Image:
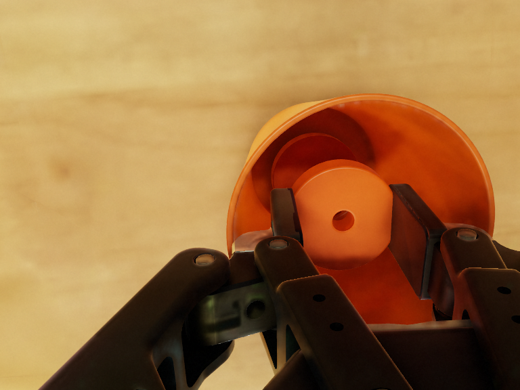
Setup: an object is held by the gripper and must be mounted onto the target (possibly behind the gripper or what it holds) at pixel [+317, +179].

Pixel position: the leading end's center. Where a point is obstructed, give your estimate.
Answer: (337,210)
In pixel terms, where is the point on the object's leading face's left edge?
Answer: (284,210)
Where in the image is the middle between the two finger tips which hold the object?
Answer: (338,211)
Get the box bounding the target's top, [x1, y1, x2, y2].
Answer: [273, 136, 360, 222]
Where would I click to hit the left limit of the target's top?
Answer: (272,180)
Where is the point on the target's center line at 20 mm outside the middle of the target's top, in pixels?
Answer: (326,192)
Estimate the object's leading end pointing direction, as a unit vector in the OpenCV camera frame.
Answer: [-0.04, -0.32, 0.95]
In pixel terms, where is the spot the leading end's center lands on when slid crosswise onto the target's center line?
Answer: (336,205)
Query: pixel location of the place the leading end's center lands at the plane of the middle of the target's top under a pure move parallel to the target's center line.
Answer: (318,183)
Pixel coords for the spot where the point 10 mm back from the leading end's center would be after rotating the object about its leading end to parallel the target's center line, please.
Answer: (344,219)
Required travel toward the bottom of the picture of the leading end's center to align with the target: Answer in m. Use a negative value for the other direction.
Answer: -0.0017
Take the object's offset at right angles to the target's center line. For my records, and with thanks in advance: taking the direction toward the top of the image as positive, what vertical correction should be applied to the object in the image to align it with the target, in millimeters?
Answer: +1.7 mm
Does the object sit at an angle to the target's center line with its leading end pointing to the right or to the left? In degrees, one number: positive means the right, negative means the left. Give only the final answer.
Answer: +2
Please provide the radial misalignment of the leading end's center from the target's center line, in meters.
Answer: 0.0018 m
